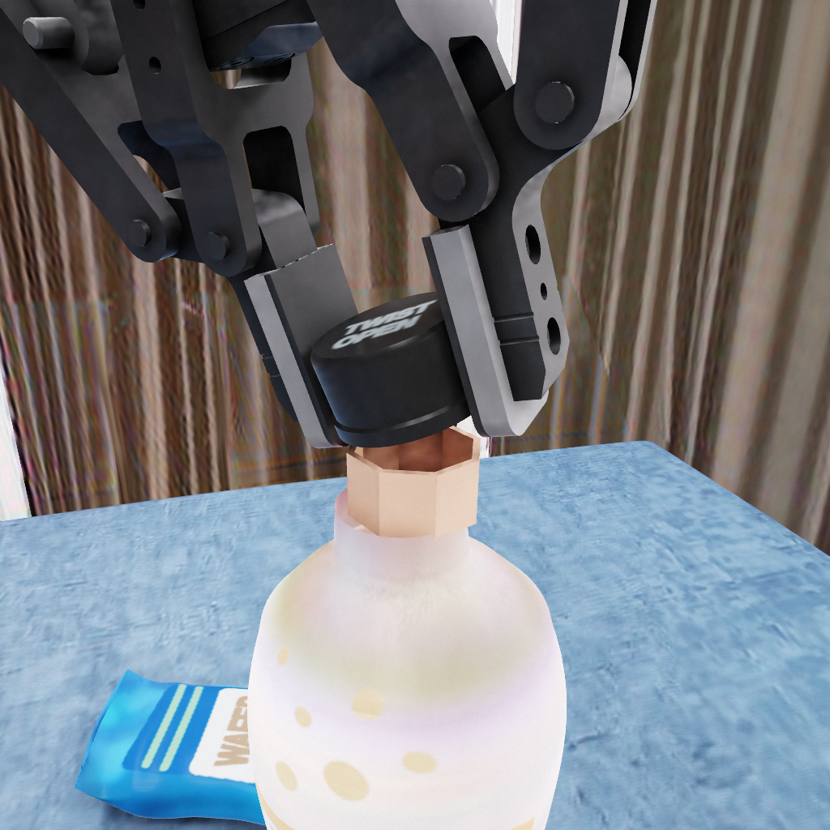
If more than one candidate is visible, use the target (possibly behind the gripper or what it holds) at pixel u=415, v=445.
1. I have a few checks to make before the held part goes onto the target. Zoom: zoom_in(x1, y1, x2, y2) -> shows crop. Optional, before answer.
zoom_in(290, 280, 540, 530)
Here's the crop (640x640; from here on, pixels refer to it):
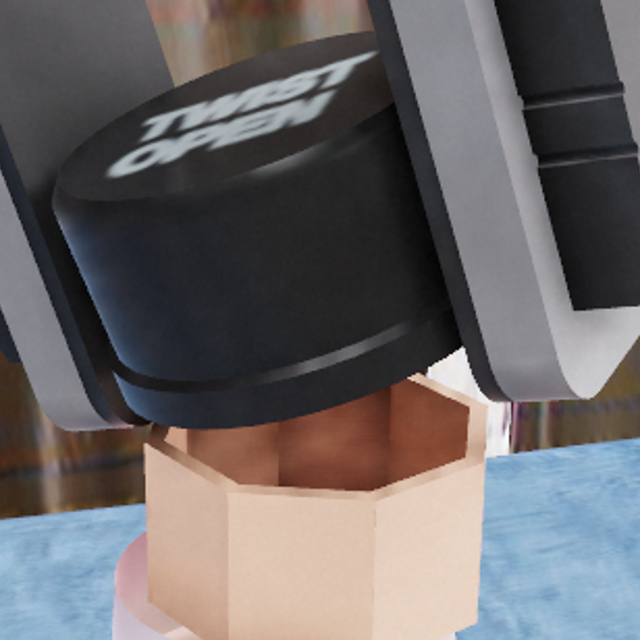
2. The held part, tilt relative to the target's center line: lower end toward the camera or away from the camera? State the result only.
away
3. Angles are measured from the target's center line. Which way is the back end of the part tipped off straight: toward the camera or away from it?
The back end is tipped toward the camera.
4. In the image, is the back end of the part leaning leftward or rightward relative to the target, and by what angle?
Leftward, 19°
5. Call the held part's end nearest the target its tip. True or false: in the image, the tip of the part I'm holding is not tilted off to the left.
True
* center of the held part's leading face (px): [325, 315]
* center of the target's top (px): [321, 422]
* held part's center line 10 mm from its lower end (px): [281, 197]
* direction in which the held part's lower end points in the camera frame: [0.32, 0.87, 0.39]
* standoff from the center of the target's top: 8.7 mm
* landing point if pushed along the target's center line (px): [323, 419]
